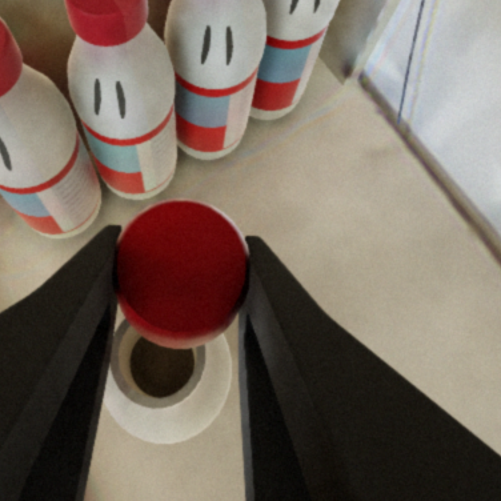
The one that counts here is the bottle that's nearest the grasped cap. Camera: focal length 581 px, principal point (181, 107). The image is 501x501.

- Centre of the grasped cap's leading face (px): (180, 279)
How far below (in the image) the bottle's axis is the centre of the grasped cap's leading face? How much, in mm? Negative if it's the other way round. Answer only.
-12.0
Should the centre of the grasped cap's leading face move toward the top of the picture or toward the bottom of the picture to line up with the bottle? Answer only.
Down
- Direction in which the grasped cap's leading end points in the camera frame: [-0.02, 0.45, 0.89]
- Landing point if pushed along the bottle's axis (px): (180, 297)
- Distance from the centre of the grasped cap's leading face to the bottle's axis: 13.1 mm
